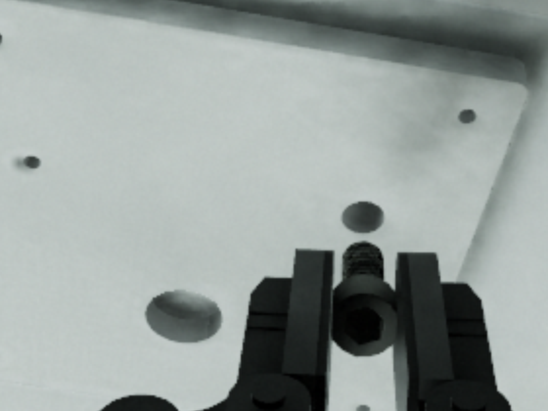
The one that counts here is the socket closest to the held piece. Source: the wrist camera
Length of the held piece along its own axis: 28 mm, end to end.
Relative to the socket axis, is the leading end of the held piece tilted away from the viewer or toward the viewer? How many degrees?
21° away
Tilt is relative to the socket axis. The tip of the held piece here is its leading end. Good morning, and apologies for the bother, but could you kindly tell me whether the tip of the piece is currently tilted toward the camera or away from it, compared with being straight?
Away
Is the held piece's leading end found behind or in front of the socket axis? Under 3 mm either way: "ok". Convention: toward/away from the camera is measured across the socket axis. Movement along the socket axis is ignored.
In front
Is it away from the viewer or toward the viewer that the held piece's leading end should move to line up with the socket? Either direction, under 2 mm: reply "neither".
Away
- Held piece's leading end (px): (362, 259)
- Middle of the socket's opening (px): (363, 217)
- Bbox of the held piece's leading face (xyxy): [341, 240, 383, 277]
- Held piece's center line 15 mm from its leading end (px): (363, 293)
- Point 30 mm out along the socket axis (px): (365, 328)
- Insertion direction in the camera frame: [0.06, -0.65, 0.76]
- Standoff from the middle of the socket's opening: 16.7 mm
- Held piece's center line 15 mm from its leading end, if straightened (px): (363, 317)
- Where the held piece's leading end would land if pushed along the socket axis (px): (361, 200)
